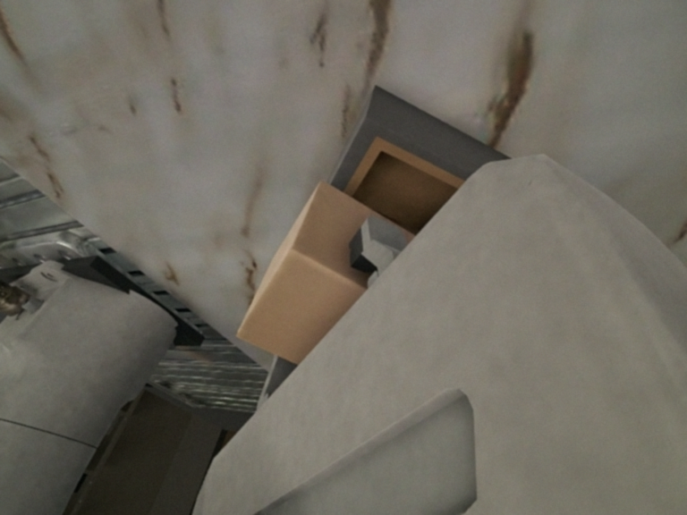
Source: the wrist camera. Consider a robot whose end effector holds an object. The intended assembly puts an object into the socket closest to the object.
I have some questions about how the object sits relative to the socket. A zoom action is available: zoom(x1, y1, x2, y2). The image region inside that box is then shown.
zoom(170, 0, 580, 410)
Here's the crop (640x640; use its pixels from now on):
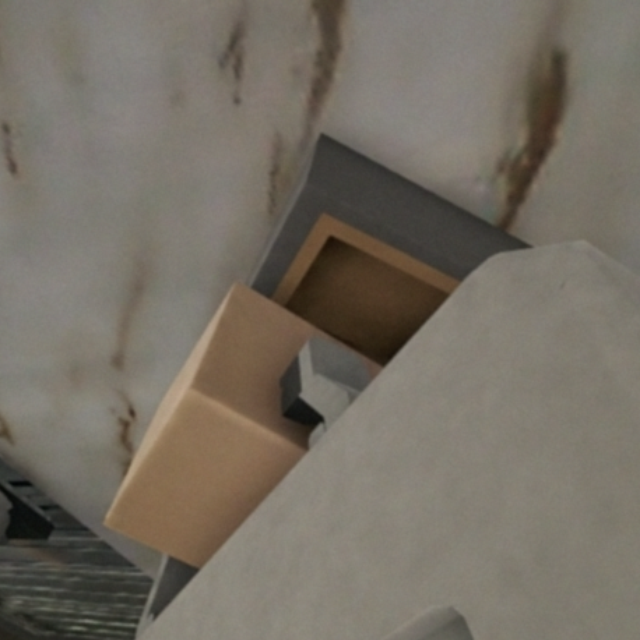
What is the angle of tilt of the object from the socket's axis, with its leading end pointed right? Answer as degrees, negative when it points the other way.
-3
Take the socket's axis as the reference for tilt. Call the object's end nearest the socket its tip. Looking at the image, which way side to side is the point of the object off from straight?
Left
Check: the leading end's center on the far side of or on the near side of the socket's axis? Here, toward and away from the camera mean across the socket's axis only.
far side
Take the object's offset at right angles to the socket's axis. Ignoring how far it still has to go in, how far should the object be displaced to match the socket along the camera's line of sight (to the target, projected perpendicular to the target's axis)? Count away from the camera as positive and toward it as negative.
-6.1 mm
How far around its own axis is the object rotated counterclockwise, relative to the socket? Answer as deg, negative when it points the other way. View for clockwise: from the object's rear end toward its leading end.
-5
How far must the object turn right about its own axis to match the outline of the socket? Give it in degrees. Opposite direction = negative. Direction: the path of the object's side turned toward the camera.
-5
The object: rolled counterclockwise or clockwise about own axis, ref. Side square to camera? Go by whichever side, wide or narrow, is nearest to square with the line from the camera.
clockwise
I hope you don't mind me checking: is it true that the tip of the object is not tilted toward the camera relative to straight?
Yes
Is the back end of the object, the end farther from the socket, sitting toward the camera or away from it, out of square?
Toward the camera
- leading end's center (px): (269, 388)
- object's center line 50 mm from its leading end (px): (246, 491)
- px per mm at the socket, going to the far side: 2.0
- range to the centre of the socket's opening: 21.0 cm
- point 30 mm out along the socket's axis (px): (355, 393)
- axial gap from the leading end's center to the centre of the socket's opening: 30.3 mm
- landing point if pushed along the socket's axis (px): (285, 330)
